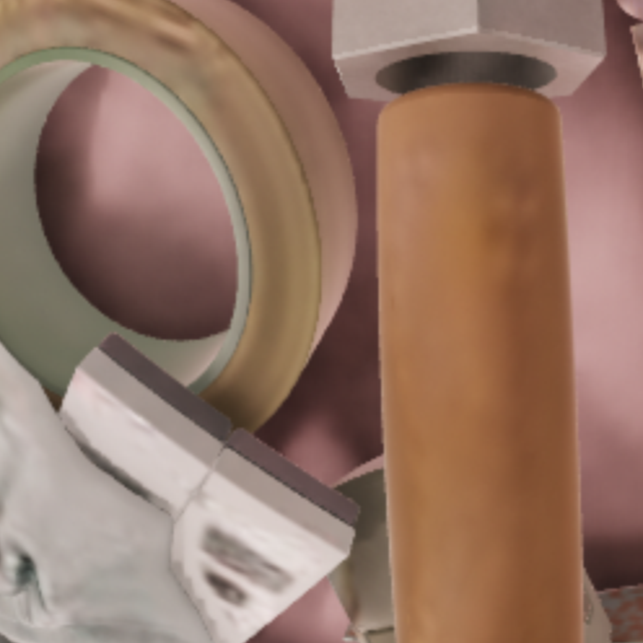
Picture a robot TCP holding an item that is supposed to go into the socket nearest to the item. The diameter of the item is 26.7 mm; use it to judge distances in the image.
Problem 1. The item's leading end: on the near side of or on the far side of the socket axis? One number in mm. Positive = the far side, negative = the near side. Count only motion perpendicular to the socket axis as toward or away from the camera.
-2.0
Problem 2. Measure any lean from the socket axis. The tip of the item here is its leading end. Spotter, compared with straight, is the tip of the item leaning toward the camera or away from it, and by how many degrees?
Away from the camera, 6.0°
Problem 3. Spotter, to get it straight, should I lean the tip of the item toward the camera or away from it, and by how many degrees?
Toward the camera, 6.0°
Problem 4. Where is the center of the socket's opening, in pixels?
[465, 78]
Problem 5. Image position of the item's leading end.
[469, 110]
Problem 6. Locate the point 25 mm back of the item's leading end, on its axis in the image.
[474, 282]
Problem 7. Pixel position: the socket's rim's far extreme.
[466, 99]
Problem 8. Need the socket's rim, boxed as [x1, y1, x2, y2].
[375, 51, 556, 99]
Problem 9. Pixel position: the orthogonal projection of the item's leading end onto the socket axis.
[466, 113]
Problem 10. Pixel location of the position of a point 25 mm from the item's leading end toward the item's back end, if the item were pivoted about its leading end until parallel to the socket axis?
[474, 283]
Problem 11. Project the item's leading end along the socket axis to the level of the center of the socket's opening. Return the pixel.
[468, 74]
